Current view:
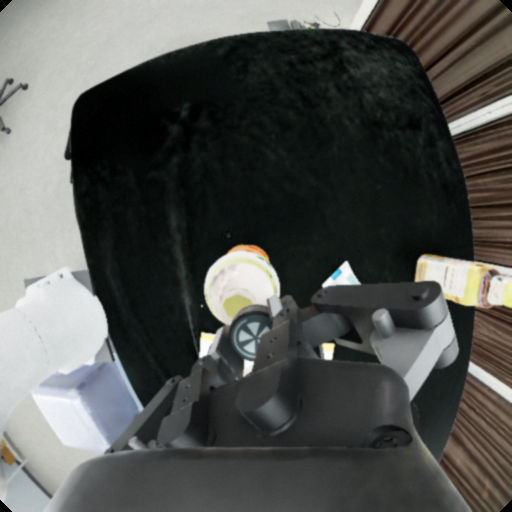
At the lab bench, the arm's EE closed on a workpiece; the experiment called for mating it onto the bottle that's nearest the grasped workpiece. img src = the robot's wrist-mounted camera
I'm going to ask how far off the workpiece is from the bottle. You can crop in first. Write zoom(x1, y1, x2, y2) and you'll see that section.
zoom(170, 270, 300, 400)
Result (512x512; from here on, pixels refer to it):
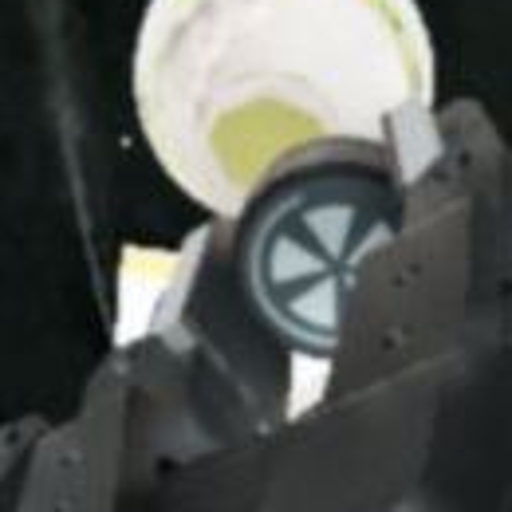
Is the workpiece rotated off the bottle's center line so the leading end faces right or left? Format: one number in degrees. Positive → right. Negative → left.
2.8
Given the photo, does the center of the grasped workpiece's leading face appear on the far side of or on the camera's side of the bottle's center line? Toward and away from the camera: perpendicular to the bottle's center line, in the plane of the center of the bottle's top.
far side
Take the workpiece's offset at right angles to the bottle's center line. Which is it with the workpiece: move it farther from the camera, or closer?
Move it closer to the camera, 7.0 mm.
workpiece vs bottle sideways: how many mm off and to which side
12.7 mm, right
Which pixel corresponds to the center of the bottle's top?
[267, 161]
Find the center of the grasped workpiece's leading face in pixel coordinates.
[341, 231]
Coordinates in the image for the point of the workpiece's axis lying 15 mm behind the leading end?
[338, 265]
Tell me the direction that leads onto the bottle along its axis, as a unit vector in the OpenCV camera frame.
[-0.01, -0.10, 0.99]
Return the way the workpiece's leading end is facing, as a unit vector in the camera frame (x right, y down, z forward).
[0.03, -0.04, 1.00]
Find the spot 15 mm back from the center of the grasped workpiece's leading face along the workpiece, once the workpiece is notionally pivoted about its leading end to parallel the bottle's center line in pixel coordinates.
[343, 271]
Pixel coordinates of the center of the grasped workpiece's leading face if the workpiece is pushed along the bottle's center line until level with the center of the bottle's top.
[340, 205]
